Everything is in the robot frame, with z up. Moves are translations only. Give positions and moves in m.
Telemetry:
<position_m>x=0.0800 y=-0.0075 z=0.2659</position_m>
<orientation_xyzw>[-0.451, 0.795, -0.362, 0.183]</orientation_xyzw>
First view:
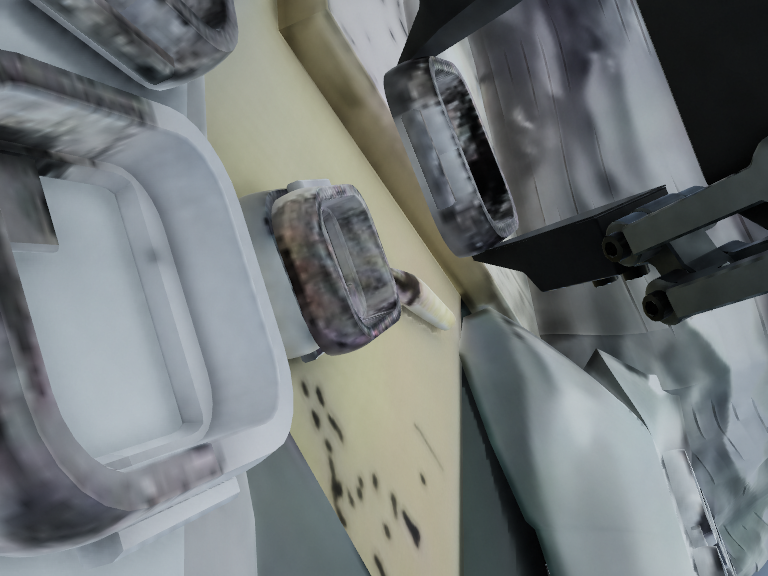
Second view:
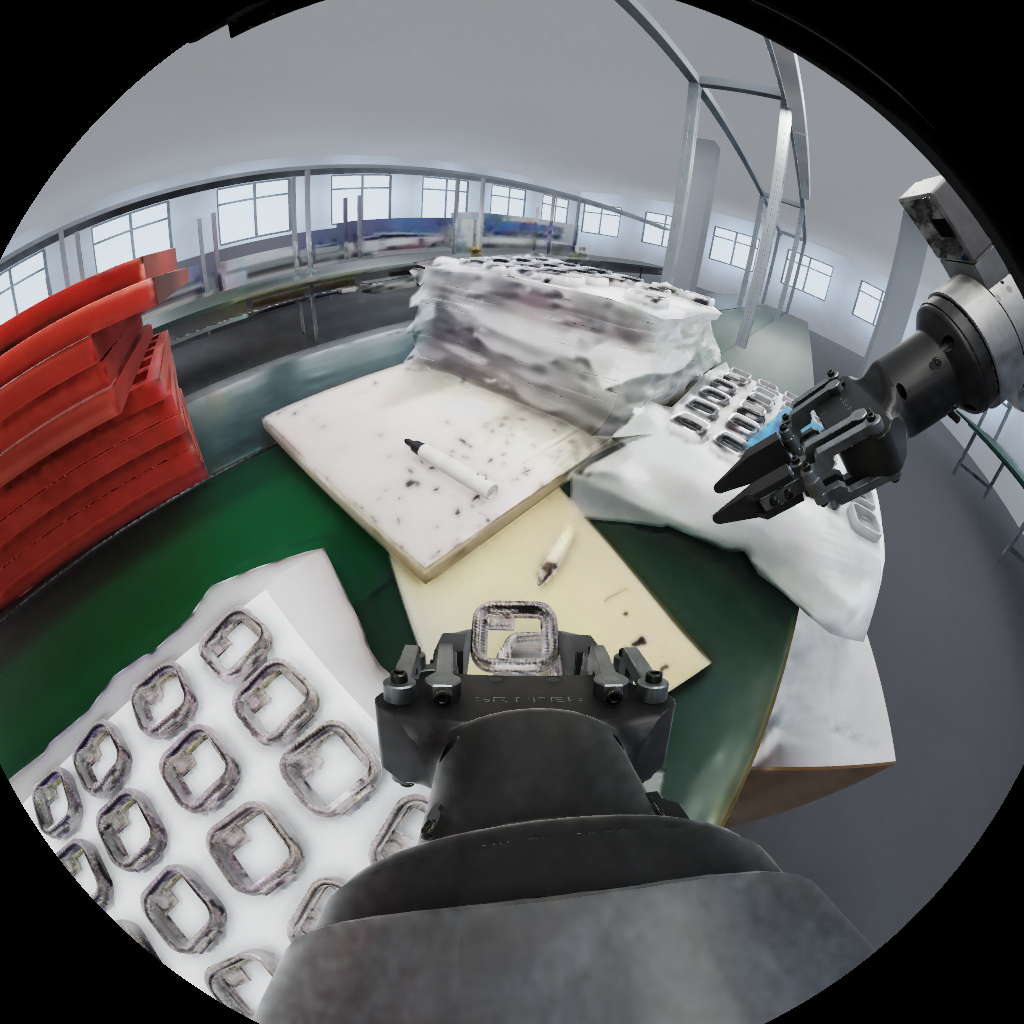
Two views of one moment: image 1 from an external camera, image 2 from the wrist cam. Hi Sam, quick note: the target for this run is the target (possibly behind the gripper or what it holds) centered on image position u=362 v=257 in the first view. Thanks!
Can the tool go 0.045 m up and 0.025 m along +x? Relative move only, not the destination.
x=0.0250 y=0.0000 z=0.0450

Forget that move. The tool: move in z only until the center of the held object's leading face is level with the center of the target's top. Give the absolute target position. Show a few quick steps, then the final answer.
Now at x=0.0800 y=-0.0075 z=0.2659
Move by x=0.0000 y=0.0000 z=-0.0266
x: 0.0800 + 0.0000 = 0.0800
y: -0.0075 + 0.0000 = -0.0075
z: 0.2659 - 0.0266 = 0.2393
=> x=0.0800 y=-0.0075 z=0.2393

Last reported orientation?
[-0.451, 0.795, -0.362, 0.183]
